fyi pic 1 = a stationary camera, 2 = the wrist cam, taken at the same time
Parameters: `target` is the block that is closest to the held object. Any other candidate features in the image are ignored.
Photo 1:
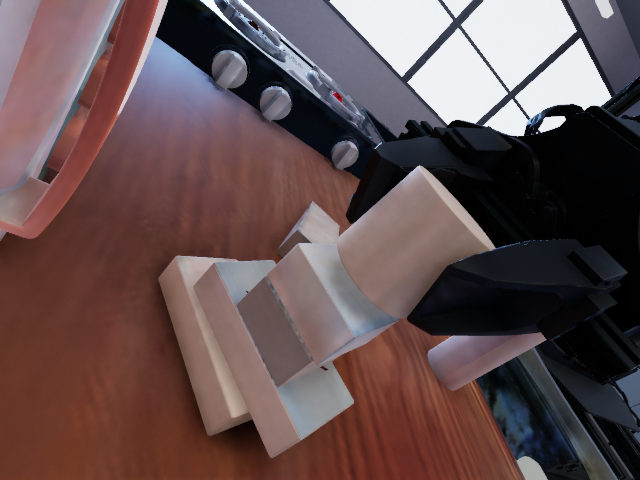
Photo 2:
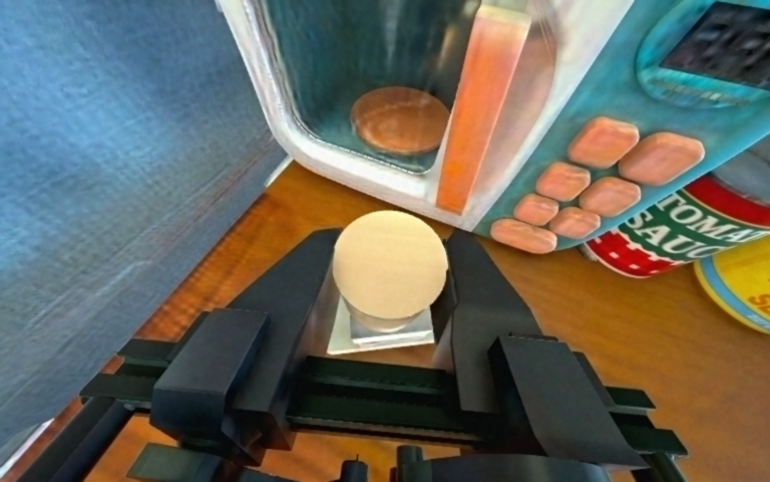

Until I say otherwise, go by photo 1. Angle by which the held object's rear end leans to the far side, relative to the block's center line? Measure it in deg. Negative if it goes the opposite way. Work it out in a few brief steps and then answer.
If it were straight, the held object would be seen about 67° from end-on
It's seen about 70° from end-on
Its rear end leans 70 - 67 = 3° to the far side, so its leading end points to the near side
Final answer: 3
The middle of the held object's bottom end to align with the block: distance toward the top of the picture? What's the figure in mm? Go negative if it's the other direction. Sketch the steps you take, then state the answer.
Leading end at [373, 274], block at [352, 283]
Gap along the axis ≈ 7.3 mm
Pushed straight on, it lands at [355, 288]
Its miss has a component of 6.5 px toward the bottom of the picture
Scale that way ≈ 3.38 px/mm
Offset = 6.5 / 3.38 = 1.9 mm
Final answer: 1.9
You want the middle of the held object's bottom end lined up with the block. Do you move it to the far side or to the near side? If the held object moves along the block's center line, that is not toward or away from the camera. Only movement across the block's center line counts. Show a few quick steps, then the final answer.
Photo 1: leading end at [373, 274], block at [352, 283]
Photo 2: leading end at [384, 289], block at [388, 295]
Let g be the gap along the axis, d the offset away from photo 1's camera, and s the offset downward in photo 1
s ≈ 1.9 mm
In photo 1 it looks 6.2 mm out along the axis: 0.9 g + 0.44 d = 6.2
In photo 2 it looks 1.6 mm out along the axis: 0.28 g - 0.79 d - 0.54 s = 1.6
Solving: g = 7.3 mm, d = -0.8 mm
Final answer: Far side
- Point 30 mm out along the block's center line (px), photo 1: [430, 218]
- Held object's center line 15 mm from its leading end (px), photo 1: [413, 242]
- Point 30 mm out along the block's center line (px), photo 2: [395, 265]
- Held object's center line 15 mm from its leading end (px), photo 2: [386, 276]
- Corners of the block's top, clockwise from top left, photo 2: [347, 263], [420, 257], [434, 330], [350, 340]
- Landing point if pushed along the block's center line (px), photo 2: [383, 295]
